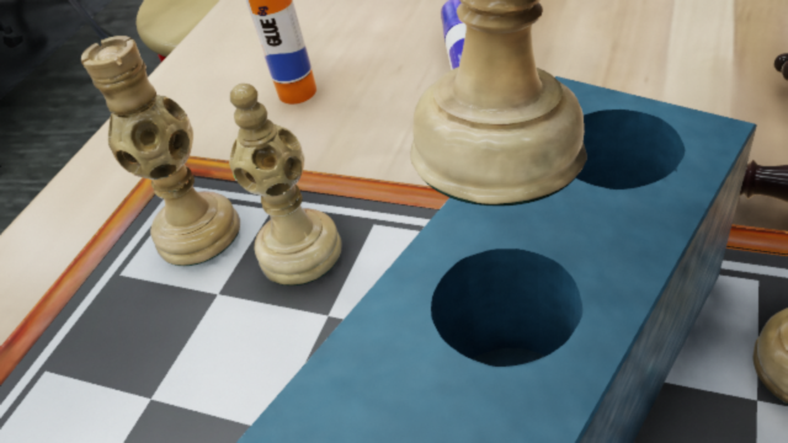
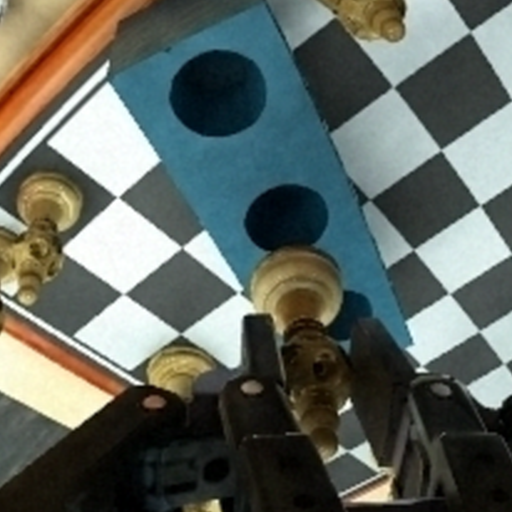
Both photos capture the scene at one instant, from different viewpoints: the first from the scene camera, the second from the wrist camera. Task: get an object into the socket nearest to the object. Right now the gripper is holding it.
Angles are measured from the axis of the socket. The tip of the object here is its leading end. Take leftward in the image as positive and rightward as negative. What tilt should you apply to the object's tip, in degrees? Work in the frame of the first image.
-5°

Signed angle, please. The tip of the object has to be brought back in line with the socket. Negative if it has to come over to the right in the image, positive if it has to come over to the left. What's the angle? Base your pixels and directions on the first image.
-5°

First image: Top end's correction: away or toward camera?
toward

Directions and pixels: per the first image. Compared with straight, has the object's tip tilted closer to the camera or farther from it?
Closer to the camera.

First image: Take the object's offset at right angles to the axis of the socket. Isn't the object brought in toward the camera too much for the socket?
No

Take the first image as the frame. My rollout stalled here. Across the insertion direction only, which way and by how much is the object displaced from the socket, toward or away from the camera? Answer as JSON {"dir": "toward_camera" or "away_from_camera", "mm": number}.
{"dir": "away_from_camera", "mm": 3.0}
